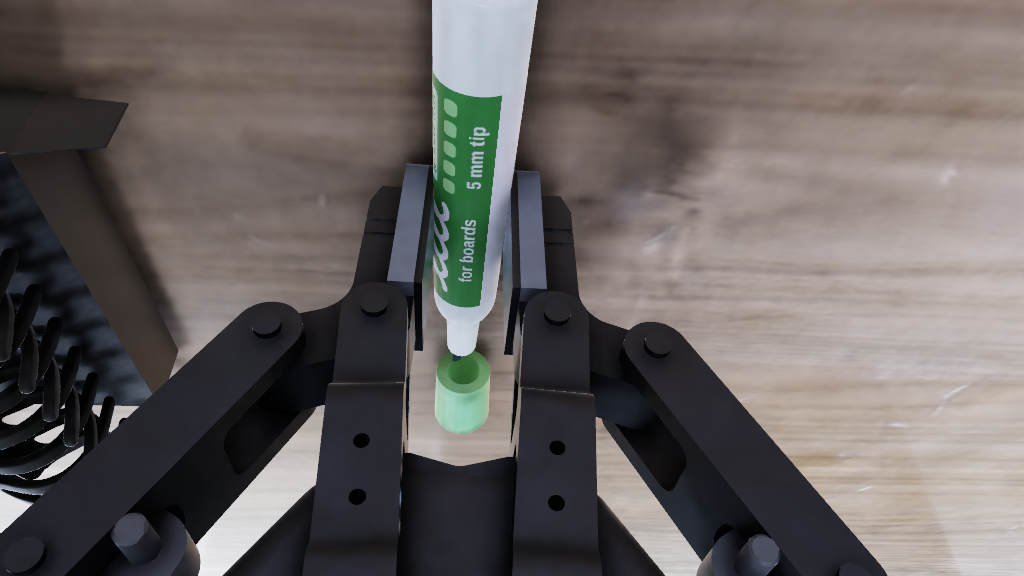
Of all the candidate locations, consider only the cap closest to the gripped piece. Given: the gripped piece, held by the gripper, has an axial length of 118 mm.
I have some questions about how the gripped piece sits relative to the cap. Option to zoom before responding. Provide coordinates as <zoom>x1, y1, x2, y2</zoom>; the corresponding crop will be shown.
<zoom>410, 280, 520, 390</zoom>
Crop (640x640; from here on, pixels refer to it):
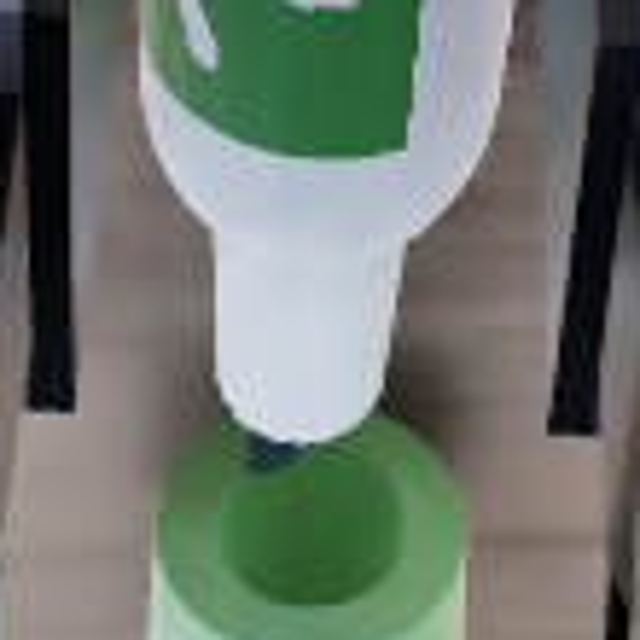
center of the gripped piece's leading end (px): (278, 460)
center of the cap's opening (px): (310, 526)
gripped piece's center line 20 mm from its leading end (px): (293, 223)
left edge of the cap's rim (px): (214, 523)
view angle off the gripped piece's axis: 33°
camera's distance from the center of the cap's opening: 21.9 cm
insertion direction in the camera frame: [-0.07, 0.63, 0.77]
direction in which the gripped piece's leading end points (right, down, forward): [-0.09, 0.62, 0.78]
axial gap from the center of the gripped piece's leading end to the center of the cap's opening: 3.0 mm
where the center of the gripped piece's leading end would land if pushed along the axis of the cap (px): (277, 493)
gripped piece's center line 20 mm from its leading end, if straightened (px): (285, 220)
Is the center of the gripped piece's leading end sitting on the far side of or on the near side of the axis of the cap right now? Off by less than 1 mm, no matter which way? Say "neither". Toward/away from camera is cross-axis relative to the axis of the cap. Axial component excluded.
far side
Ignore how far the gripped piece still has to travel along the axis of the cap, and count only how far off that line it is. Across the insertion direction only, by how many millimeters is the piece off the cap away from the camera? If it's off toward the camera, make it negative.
+1.9 mm
